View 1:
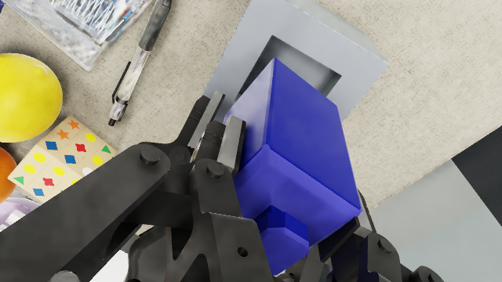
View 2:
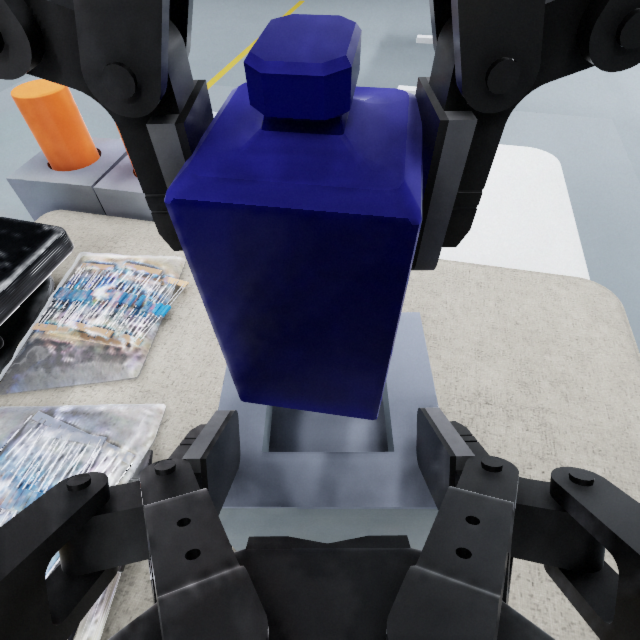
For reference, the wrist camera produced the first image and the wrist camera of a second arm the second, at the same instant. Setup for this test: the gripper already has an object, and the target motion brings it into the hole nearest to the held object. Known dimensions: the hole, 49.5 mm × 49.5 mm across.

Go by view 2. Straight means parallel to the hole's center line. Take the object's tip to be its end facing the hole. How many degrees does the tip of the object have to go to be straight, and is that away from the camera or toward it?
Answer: 2.8°, toward the camera
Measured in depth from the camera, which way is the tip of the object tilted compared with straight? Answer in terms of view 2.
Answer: Away from the camera
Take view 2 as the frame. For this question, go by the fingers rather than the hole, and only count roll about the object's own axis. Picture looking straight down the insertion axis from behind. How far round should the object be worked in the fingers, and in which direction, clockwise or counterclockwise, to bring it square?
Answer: 9.8° counterclockwise
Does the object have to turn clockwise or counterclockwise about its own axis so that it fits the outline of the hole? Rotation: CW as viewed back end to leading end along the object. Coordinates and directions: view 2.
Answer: Counterclockwise
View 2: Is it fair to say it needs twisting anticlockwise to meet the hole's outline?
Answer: Yes
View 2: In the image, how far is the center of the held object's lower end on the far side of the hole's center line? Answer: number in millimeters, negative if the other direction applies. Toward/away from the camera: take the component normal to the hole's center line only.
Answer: -1.7
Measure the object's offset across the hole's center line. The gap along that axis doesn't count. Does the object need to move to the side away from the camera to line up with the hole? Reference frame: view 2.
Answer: Yes
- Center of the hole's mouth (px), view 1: (285, 88)
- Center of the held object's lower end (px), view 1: (280, 110)
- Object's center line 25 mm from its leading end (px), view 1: (278, 135)
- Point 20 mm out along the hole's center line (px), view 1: (286, 102)
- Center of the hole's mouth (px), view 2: (327, 393)
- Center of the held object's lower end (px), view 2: (318, 353)
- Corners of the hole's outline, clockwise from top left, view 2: (272, 345), (382, 345), (394, 452), (261, 452)
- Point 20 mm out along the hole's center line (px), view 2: (327, 366)
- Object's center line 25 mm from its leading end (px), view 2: (316, 308)
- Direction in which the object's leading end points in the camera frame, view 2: [0.02, 0.61, 0.79]
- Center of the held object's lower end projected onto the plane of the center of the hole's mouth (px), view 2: (320, 397)
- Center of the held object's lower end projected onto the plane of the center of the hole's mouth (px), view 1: (280, 88)
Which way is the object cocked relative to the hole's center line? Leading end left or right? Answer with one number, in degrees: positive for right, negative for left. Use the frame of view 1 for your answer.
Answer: 1.3
